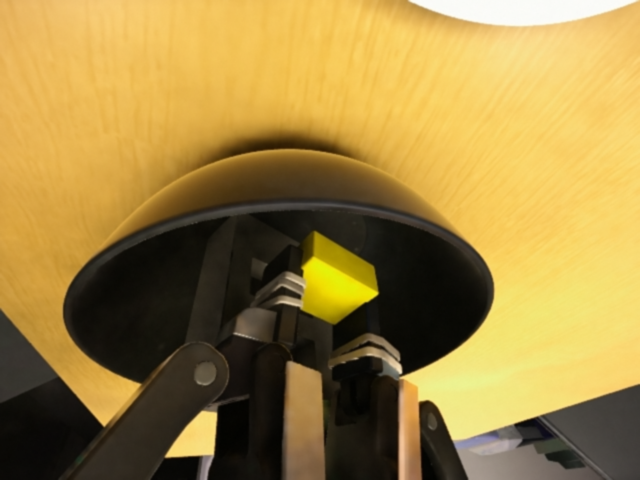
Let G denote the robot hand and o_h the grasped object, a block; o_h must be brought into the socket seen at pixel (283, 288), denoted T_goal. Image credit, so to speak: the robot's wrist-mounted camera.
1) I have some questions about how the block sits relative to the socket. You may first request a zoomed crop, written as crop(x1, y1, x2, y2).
crop(180, 200, 390, 410)
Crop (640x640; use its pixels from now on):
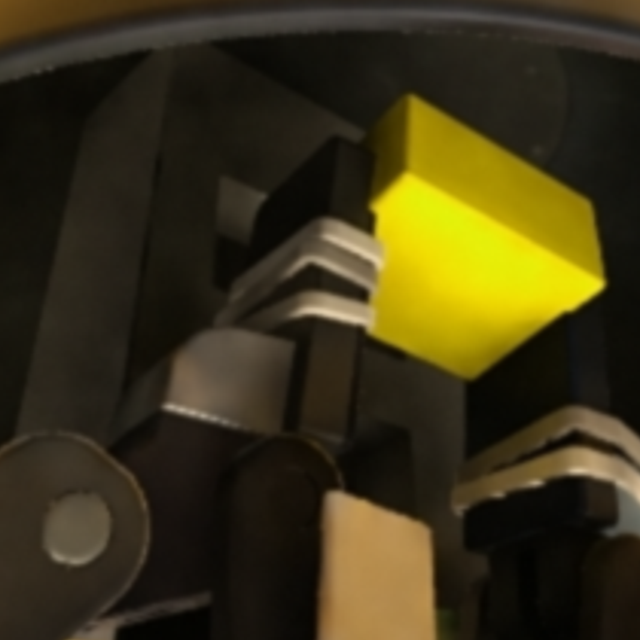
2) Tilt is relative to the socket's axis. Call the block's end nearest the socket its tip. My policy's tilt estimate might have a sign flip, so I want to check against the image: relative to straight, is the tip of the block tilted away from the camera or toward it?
The tip is tilted away from the camera.
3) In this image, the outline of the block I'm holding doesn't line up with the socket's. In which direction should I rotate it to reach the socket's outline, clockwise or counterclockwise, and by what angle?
Counterclockwise, 8°.
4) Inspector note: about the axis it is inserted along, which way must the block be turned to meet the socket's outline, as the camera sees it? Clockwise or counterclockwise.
counterclockwise
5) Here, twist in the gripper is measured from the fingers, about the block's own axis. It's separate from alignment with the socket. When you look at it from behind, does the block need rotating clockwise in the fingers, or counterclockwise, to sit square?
counterclockwise
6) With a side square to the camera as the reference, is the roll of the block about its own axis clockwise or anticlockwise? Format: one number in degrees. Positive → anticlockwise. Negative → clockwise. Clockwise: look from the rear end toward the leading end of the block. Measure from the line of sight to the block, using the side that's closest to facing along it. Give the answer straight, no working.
36
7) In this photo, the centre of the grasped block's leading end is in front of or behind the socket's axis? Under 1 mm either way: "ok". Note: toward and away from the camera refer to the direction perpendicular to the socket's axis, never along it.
In front
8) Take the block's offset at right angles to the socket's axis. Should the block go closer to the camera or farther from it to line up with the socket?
Farther
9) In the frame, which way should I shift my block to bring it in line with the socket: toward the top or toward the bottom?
top
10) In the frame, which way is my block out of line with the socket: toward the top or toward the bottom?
bottom
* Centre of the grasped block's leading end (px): (382, 296)
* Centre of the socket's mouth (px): (315, 270)
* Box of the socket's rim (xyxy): [210, 173, 406, 363]
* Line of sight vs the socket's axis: 50°
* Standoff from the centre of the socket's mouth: 14.7 mm
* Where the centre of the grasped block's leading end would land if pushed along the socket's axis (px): (316, 339)
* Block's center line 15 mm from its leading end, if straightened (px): (458, 248)
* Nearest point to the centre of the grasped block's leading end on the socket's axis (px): (377, 227)
